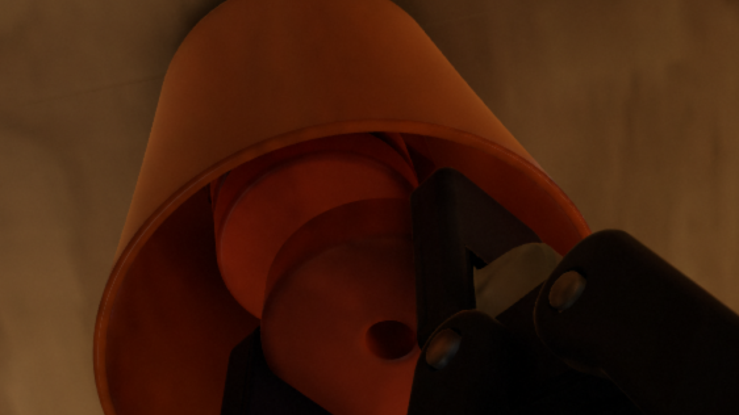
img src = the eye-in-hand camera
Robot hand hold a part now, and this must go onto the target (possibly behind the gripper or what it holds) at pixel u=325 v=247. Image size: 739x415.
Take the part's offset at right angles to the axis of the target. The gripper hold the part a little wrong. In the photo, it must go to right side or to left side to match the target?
Left side

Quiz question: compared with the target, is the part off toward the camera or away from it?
Toward it

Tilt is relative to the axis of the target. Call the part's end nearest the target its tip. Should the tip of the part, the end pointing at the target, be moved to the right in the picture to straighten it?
No

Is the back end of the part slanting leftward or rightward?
It slants leftward.

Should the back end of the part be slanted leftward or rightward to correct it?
It should be slanted rightward.
